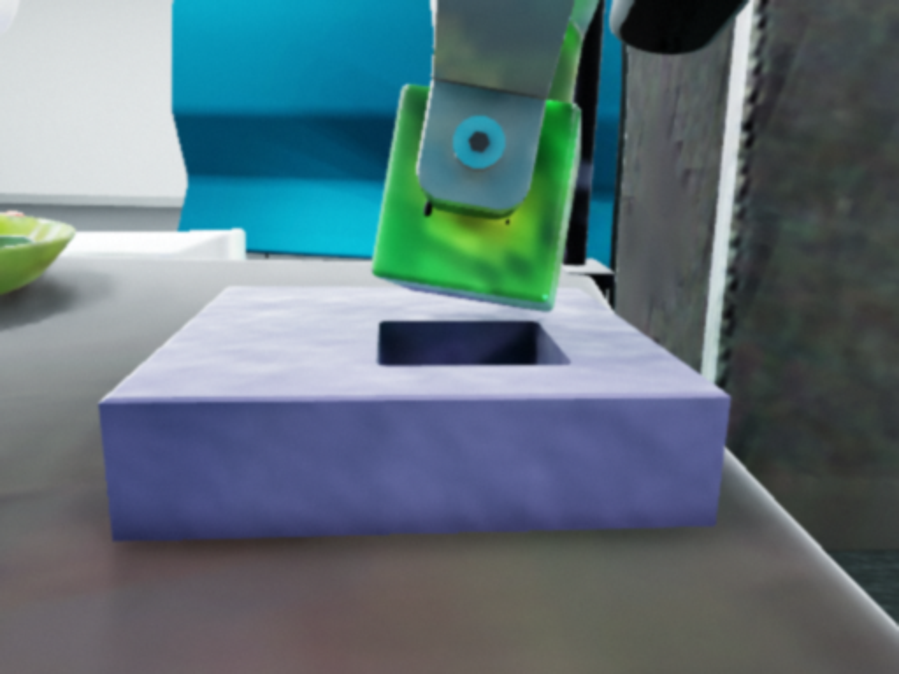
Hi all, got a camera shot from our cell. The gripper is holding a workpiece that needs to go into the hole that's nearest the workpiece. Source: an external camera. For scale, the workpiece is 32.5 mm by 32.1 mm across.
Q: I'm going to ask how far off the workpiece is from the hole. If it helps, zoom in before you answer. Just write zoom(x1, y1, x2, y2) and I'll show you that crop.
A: zoom(330, 130, 710, 510)
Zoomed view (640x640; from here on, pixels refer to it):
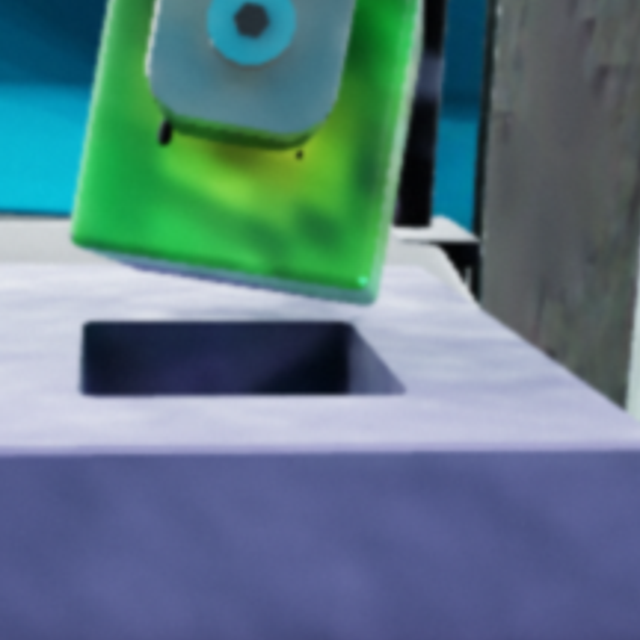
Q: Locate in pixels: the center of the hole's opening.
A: (230, 354)
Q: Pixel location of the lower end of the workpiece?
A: (233, 279)
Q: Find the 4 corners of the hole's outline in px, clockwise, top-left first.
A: (80, 320), (348, 320), (415, 395), (78, 397)
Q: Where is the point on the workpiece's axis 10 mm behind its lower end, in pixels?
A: (248, 194)
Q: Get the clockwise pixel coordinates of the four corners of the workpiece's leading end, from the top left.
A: (62, 243), (369, 292), (376, 310), (128, 269)
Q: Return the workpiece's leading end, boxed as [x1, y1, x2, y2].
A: [62, 243, 376, 310]
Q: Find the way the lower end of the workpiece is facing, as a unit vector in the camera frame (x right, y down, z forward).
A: [-0.17, 0.99, 0.00]
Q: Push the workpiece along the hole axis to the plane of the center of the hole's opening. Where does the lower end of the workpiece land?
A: (232, 340)
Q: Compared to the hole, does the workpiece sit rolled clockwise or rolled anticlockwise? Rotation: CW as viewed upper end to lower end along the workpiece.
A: Clockwise
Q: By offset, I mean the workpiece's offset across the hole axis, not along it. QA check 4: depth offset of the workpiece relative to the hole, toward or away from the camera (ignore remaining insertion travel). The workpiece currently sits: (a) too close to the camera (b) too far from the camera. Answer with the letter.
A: b
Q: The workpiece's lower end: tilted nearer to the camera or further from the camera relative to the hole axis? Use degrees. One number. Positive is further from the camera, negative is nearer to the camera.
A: -14
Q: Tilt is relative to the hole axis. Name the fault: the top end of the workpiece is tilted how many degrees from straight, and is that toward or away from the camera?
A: 14 degrees away from the camera
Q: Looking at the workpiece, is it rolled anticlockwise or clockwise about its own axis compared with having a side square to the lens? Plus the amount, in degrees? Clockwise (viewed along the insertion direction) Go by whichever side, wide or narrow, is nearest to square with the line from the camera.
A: Clockwise, 8°
